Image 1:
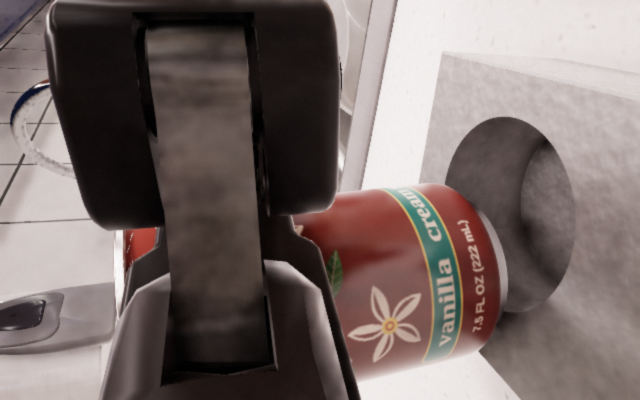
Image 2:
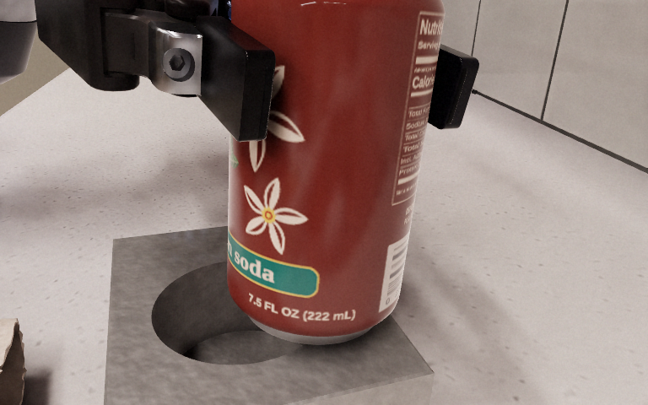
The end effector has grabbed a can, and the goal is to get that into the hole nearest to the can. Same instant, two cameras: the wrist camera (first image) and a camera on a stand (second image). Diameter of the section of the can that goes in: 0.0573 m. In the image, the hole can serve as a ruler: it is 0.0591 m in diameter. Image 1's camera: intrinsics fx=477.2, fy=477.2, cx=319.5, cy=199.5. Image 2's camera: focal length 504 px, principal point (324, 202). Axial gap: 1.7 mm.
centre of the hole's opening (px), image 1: (496, 214)
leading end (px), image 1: (461, 264)
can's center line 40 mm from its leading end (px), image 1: (353, 283)
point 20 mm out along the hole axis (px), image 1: (439, 217)
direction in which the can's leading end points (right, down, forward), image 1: [0.94, -0.10, 0.31]
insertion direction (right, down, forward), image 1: [0.95, -0.04, 0.31]
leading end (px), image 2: (312, 303)
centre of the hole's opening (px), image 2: (241, 304)
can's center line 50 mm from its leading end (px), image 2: (324, 163)
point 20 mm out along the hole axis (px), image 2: (240, 253)
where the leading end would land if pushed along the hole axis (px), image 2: (311, 307)
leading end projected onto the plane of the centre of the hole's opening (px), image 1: (466, 263)
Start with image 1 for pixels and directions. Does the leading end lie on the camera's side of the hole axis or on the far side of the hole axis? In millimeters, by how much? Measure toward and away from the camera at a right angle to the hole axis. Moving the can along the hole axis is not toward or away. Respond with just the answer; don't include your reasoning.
far side, 18.7 mm
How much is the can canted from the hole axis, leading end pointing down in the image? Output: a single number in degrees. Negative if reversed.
-4
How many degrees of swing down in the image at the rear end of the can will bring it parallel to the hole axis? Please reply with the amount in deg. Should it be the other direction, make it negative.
-4
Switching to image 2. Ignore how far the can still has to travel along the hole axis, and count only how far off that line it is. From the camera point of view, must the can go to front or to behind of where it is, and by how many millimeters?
To behind, 2.4 mm
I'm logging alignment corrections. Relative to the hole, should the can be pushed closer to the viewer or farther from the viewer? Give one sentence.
It should be pushed farther from the viewer.
